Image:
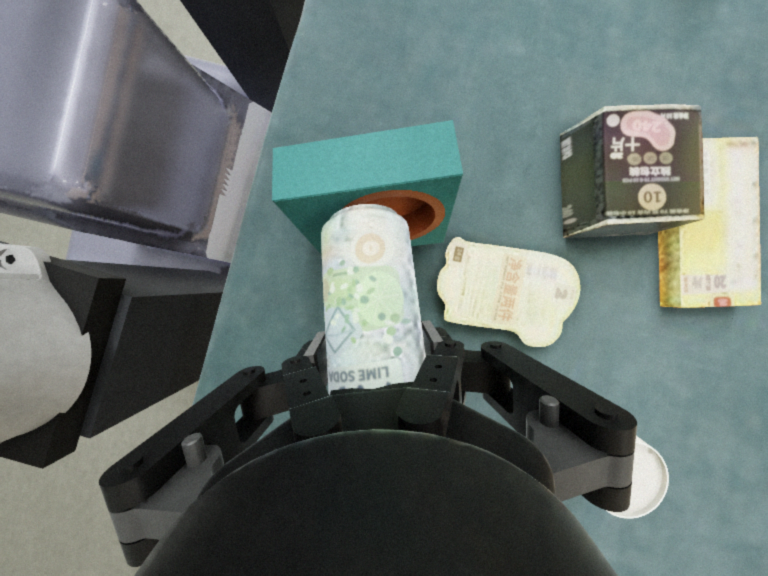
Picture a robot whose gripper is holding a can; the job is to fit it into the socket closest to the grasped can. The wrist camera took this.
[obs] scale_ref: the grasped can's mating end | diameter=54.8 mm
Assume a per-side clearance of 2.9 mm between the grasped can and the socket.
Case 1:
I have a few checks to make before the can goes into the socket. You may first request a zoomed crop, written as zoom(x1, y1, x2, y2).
zoom(200, 140, 490, 430)
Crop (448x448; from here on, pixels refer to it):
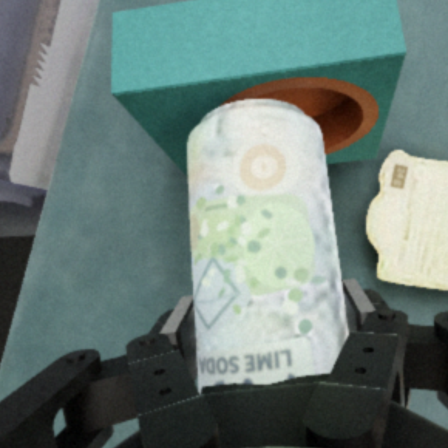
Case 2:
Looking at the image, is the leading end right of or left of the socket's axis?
left
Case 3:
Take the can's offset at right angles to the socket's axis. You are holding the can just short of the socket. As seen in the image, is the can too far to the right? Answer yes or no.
No
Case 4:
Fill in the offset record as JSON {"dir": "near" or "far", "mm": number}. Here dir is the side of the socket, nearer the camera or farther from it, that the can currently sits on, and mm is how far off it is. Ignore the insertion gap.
{"dir": "near", "mm": 11}
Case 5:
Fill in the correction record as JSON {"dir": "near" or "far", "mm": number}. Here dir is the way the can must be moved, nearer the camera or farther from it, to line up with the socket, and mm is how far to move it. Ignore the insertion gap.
{"dir": "far", "mm": 11}
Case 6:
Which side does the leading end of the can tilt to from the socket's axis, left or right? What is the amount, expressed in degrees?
left, 0.5°
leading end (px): (253, 126)
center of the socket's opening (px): (294, 127)
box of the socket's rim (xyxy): [224, 87, 363, 156]
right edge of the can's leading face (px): (307, 120)
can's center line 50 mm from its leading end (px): (264, 244)
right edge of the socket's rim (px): (362, 120)
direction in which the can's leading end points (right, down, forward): [-0.10, -0.97, 0.24]
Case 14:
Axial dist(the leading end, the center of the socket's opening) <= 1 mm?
no
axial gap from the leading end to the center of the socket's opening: 4 mm
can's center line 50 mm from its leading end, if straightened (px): (263, 244)
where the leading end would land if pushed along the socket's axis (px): (253, 118)
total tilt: 0.9°
